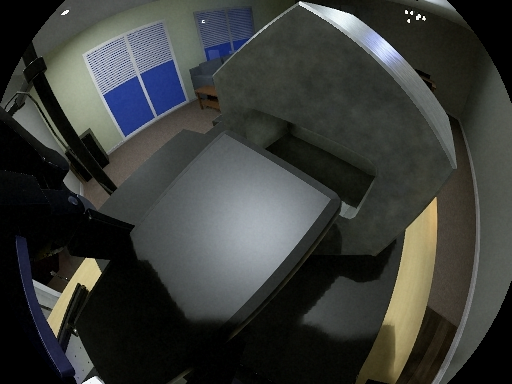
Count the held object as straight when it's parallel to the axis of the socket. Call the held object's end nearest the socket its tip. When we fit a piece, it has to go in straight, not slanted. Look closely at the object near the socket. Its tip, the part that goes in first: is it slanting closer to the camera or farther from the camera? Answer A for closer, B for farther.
A

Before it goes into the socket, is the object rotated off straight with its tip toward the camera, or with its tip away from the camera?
It's rotated with its tip toward the camera.

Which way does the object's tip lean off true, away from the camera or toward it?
Toward

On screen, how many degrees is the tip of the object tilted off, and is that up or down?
7°, up

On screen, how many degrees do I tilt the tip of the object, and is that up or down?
7°, down

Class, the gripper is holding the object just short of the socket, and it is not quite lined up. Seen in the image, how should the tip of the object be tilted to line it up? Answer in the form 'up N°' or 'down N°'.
down 7°

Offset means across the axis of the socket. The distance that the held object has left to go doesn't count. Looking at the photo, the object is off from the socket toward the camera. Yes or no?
No

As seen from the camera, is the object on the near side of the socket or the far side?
far

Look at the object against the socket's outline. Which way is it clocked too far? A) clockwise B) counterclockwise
A

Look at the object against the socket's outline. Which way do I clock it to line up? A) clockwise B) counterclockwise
B

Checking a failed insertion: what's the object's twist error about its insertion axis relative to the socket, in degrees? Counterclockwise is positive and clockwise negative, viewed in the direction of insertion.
-5°
